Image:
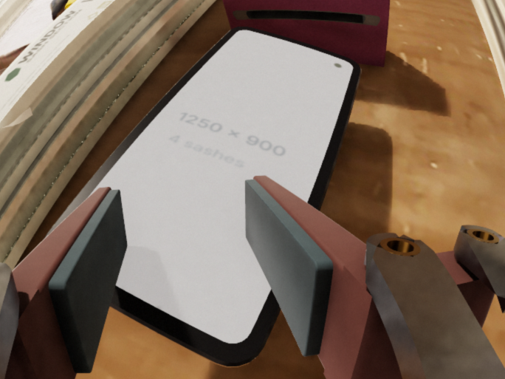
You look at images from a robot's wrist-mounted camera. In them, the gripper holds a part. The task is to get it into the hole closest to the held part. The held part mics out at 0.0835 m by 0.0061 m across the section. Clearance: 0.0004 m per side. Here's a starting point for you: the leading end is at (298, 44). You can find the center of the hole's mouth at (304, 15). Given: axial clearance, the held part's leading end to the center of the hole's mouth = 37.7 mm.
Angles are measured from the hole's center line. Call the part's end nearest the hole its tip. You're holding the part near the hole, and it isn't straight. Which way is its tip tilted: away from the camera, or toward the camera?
away

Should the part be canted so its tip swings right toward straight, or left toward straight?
Left

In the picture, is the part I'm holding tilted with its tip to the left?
No

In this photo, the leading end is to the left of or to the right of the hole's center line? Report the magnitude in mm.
0.3 mm left

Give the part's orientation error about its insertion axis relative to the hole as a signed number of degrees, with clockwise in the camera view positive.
13°

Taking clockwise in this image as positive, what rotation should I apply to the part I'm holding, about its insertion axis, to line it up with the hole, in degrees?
-13°

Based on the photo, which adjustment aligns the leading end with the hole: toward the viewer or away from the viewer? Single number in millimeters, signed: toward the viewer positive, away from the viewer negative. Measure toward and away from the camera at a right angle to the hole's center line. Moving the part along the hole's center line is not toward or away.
+0.1

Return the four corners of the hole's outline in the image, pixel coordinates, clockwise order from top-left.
(245, 10), (365, 15), (365, 23), (247, 18)

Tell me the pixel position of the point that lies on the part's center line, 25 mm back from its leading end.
(287, 61)

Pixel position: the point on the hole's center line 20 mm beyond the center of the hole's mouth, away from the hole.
(301, 29)

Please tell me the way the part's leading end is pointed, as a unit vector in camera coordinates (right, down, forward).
[0.48, -0.77, 0.42]

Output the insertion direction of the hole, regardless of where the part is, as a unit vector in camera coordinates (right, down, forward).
[0.32, -0.89, 0.32]

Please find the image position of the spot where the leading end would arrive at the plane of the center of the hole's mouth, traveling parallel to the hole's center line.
(304, 15)

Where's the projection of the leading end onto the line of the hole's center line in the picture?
(298, 44)
